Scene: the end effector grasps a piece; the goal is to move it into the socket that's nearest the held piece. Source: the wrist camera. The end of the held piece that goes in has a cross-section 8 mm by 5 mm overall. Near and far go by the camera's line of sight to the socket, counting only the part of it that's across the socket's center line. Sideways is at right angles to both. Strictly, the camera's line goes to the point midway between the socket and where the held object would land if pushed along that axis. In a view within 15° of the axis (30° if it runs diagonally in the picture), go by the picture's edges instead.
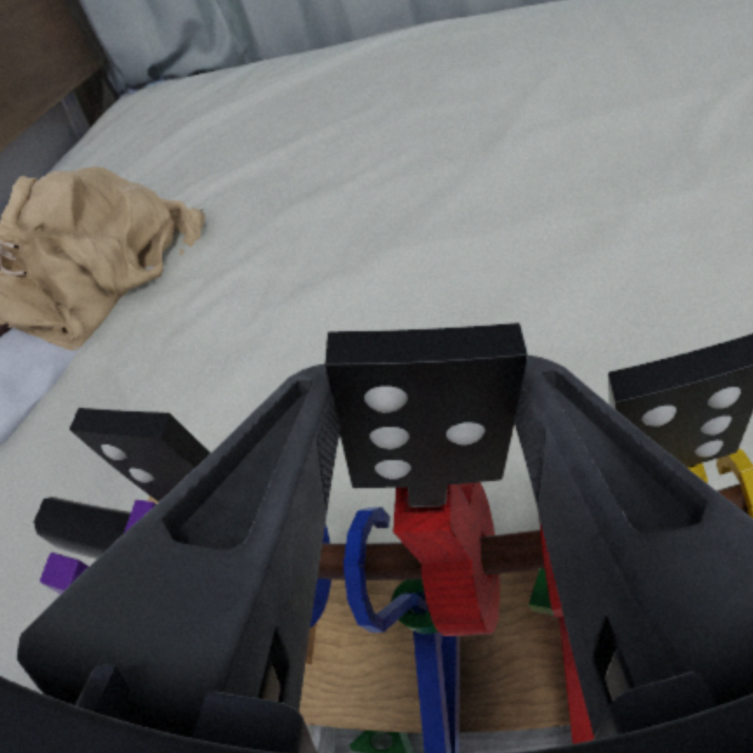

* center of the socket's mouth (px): (422, 499)
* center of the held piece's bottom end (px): (427, 501)
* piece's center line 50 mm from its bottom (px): (425, 372)
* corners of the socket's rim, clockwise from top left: (402, 488), (442, 485), (442, 510), (401, 512)
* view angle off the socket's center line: 29 degrees
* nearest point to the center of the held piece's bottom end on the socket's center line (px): (408, 479)
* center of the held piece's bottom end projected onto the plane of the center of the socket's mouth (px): (439, 519)
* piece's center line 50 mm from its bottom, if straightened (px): (348, 375)

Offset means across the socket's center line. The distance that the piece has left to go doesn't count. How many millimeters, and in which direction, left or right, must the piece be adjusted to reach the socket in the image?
0.8 mm, left

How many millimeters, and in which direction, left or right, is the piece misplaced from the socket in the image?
0.8 mm, right

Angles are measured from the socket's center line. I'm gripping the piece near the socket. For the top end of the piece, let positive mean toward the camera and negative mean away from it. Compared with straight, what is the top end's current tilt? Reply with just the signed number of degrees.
7

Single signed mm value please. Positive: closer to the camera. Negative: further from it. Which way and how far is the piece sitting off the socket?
7.5

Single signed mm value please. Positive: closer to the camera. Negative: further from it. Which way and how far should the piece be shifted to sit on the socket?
-7.5

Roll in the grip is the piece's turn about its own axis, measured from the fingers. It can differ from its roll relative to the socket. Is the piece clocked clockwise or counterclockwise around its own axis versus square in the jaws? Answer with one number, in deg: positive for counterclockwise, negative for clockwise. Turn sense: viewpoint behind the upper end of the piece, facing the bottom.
2

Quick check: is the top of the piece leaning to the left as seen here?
No.

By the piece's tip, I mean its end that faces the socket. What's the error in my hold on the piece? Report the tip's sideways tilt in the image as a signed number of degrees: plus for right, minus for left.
-12°

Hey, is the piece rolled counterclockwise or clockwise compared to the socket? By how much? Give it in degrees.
counterclockwise, 5 degrees
